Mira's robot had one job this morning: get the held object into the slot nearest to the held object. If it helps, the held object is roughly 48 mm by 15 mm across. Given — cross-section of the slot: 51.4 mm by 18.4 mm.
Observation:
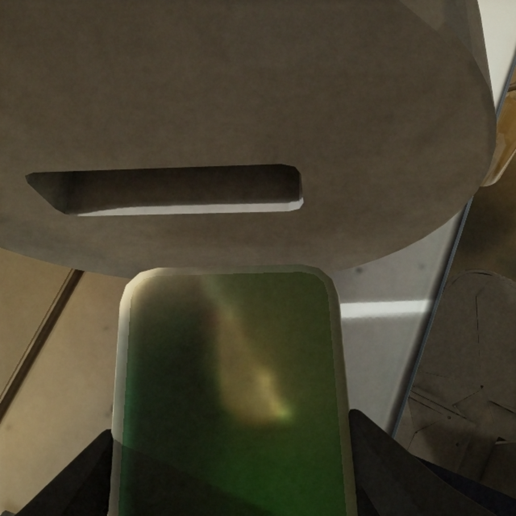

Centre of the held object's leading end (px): (230, 272)
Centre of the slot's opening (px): (168, 192)
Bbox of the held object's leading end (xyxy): [136, 259, 321, 284]
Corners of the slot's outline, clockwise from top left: (16, 172), (300, 163), (304, 210), (63, 216)
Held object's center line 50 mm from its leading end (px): (233, 510)
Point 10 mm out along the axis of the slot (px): (163, 240)
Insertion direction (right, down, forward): [0.03, -0.93, 0.36]
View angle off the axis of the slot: 62.9 degrees
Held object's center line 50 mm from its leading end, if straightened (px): (217, 510)
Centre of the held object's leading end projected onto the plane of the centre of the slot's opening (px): (232, 244)

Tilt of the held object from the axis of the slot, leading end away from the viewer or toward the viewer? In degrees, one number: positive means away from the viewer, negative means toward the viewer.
1.1

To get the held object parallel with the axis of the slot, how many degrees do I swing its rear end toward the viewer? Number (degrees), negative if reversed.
-1.1

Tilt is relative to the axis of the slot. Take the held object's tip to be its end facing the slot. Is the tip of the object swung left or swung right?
It's swung left.

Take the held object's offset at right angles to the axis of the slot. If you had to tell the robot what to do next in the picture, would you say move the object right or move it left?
I'd say move it left.

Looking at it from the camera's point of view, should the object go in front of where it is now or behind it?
front

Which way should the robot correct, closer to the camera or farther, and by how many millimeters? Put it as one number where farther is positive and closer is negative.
-23.8 mm

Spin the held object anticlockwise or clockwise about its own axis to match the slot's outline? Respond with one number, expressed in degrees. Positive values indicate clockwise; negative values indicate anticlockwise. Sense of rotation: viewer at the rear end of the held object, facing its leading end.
-7.4

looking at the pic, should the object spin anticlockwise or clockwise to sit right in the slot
anticlockwise

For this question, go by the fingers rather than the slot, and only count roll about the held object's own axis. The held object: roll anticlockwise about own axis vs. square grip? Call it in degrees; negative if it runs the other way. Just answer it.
1.4
